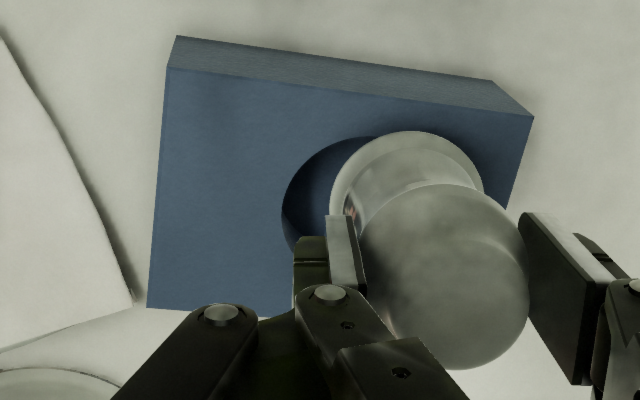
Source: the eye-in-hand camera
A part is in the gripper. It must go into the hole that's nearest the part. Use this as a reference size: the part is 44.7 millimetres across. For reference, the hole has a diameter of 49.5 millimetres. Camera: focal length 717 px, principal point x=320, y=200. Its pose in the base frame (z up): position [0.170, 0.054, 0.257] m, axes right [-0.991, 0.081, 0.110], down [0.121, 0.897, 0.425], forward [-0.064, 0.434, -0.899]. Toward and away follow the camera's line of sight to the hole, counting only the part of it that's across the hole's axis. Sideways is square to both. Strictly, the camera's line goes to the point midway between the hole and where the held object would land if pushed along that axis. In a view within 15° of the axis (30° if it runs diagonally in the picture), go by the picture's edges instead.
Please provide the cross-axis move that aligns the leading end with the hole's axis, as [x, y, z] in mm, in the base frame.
[11.5, 4.8, 0.0]
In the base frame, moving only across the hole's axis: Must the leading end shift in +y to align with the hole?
yes
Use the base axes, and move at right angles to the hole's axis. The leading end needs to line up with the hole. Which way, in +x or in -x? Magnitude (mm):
+x, 11.5 mm
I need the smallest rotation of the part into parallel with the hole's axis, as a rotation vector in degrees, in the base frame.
[-9, -3, 0]
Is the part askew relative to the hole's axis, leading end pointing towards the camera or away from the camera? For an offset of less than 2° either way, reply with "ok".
away
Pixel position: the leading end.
x=406, y=206
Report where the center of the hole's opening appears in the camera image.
x=363, y=213
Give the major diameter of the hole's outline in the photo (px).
165 px
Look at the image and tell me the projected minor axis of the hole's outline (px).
145 px
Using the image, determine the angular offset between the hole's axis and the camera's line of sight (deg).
28°
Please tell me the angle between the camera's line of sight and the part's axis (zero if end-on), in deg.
20°
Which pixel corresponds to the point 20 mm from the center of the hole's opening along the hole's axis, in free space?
x=375, y=245
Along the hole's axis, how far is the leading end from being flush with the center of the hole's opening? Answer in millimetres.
7.9 mm
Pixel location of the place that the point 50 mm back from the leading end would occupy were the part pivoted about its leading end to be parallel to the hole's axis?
x=454, y=301
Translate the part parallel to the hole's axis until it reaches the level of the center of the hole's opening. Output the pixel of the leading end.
x=400, y=194
